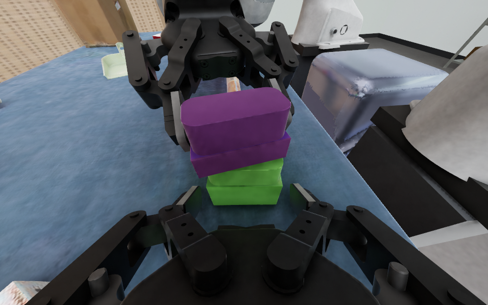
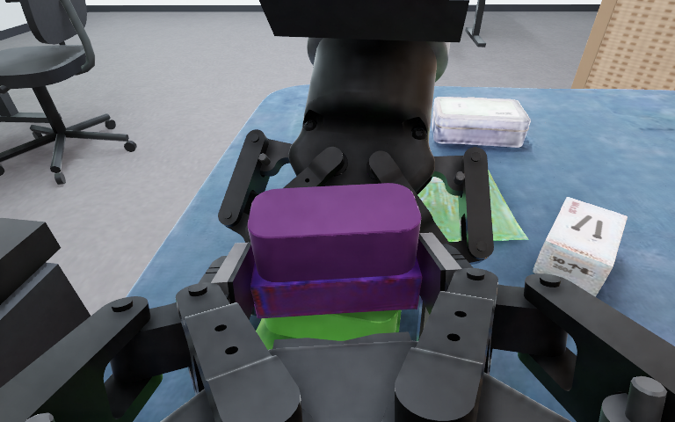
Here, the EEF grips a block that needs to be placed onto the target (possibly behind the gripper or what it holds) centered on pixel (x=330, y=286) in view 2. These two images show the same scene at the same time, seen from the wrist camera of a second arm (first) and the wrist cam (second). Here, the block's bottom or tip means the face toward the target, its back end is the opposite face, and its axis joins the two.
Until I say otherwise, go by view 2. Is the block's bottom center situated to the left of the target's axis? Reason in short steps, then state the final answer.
Bottom at [336, 284], target at [330, 286]
Gap along the axis ≈ 2.8 mm
Pushed straight on, it lands at [336, 288]
Its miss has a component of 5.7 px to the right
Scale that way ≈ 2.3 px/mm
Offset = 5.7 / 2.3 = 2.5 mm
Answer: No

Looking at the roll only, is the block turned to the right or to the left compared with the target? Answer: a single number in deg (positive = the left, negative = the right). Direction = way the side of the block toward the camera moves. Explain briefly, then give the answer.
Across its bottom, its midline runs from [261, 288] to [410, 280]
Matched to the target, that would run from [266, 273] to [411, 296]
So it's rolled about 16° to the right
Answer: -16

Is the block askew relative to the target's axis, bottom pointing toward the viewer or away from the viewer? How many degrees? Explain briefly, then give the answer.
Bottom at [336, 284]
30 mm back along its center line: [334, 231]
If it were straight, that would be at [334, 230]
The difference has a component of 1.0 px toward the viewer
At about 1.69 px/mm, that's 1.0 / 1.69 = 0.6 mm
Its back end leans asin(0.6 / 30) = 1° that way, so its bottom points away from the viewer
Answer: 1° away

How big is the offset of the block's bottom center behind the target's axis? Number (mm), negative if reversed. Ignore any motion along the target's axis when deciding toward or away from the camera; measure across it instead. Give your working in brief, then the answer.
View 2: bottom at [336, 284], target at [330, 286]
View 1: bottom at [239, 152], target at [243, 155]
Let g be the gap along the axis, d the offset away from view 2's camera, and s the offset to the right in view 2
s ≈ 2.5 mm
In view 2 it looks 0.7 mm out along the axis: 0.67 g + 0.74 d - 0.01 s = 0.7
In view 1 it looks 2.6 mm out along the axis: 0.65 g - 0.74 d - 0.17 s = 2.6
Solving: g = 2.8 mm, d = -1.6 mm
Answer: -1.6
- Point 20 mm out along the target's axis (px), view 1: [242, 136]
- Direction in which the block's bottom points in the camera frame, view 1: [0.02, 0.68, 0.73]
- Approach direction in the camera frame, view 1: [0.02, 0.66, 0.75]
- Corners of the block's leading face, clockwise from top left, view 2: [264, 261], [403, 254], [418, 310], [257, 319]
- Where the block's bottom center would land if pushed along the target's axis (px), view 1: [239, 154]

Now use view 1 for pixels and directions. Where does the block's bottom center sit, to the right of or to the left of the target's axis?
Left
